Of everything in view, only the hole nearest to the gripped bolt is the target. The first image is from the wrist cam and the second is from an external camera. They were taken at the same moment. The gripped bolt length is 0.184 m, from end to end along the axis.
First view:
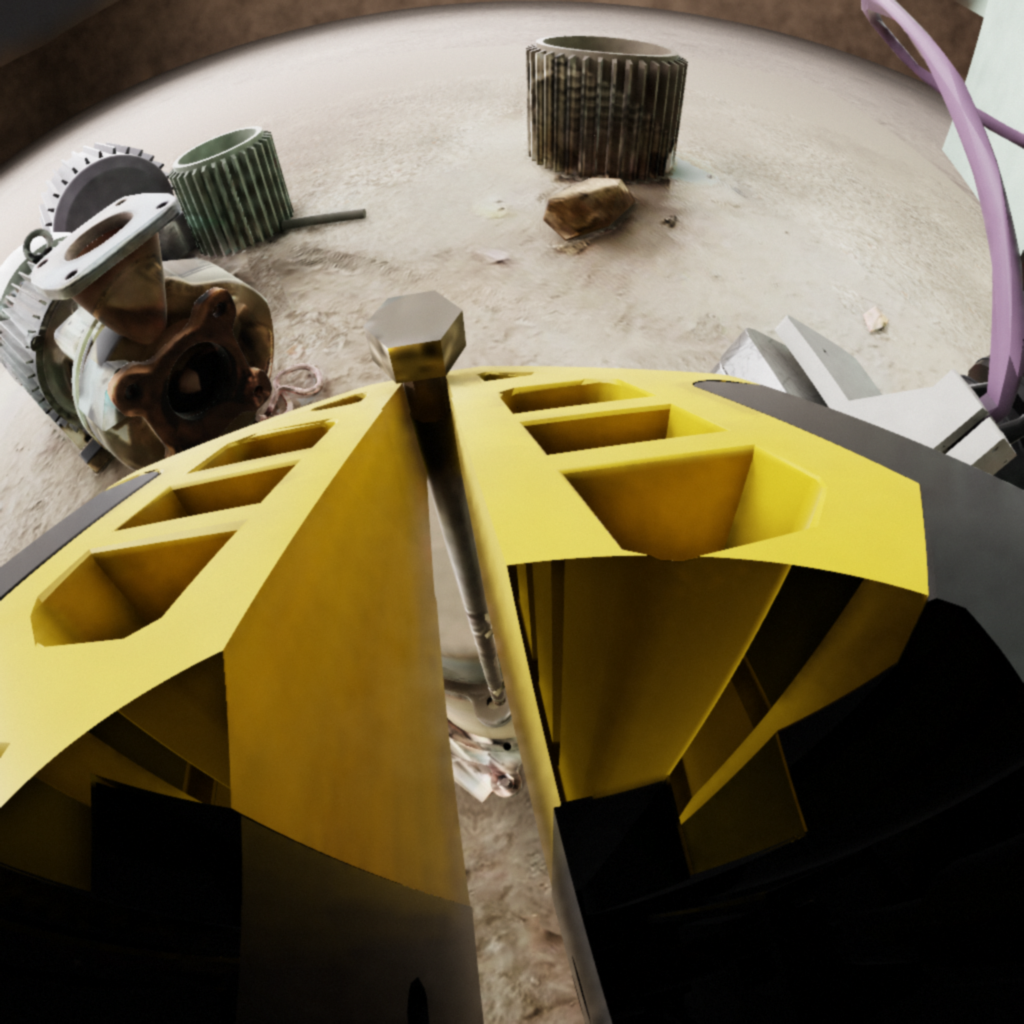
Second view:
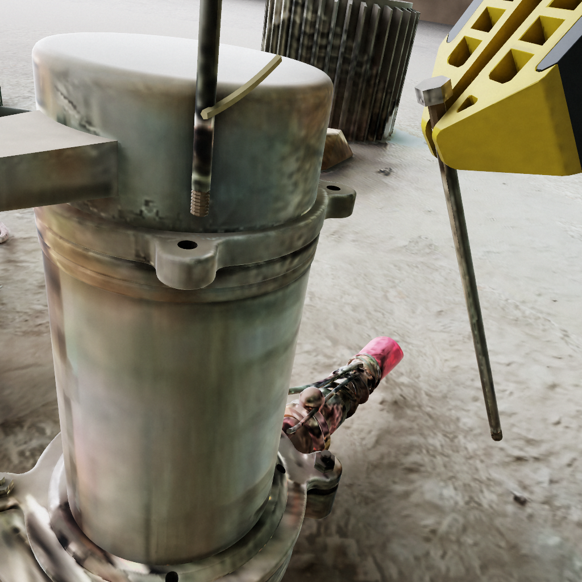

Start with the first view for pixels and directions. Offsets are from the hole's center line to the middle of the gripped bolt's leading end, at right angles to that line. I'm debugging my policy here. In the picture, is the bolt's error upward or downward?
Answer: Downward
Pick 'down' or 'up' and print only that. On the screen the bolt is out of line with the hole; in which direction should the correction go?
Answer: up
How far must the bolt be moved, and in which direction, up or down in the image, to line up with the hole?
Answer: 1.0 mm up
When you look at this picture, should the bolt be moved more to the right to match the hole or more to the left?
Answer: left
